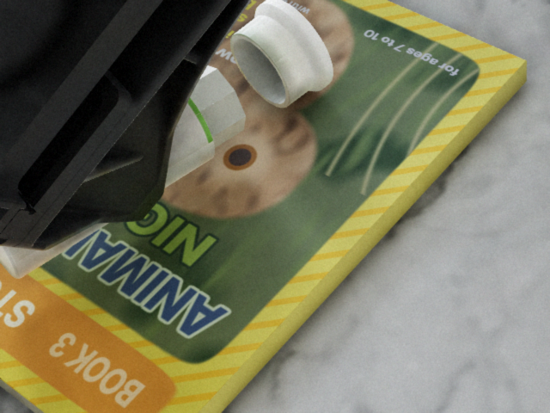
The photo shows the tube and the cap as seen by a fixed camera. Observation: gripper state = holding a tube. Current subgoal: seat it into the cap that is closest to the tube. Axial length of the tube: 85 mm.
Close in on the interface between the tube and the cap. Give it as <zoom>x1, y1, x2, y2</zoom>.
<zoom>140, 0, 340, 200</zoom>
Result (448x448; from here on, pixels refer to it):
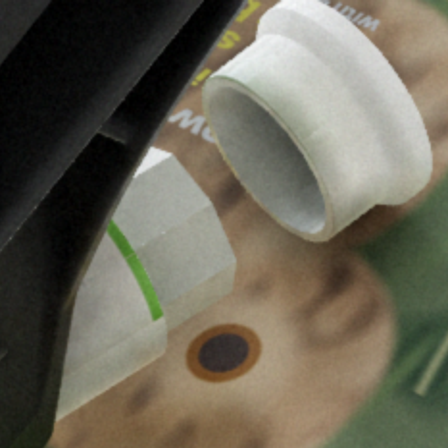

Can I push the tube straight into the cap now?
Not yet. Swing the tube's back end 5° down in the image, pivoting on its leading end. Move the tube 0.0045 m farther from the camera. Then guide it straight in.
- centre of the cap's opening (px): (266, 160)
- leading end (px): (188, 217)
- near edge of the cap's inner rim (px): (293, 140)
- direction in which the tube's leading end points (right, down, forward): [0.79, -0.52, 0.32]
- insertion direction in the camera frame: [0.74, -0.60, 0.31]
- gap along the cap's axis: 0.0164 m
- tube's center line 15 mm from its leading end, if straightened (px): (106, 279)
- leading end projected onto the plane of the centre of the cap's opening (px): (275, 151)
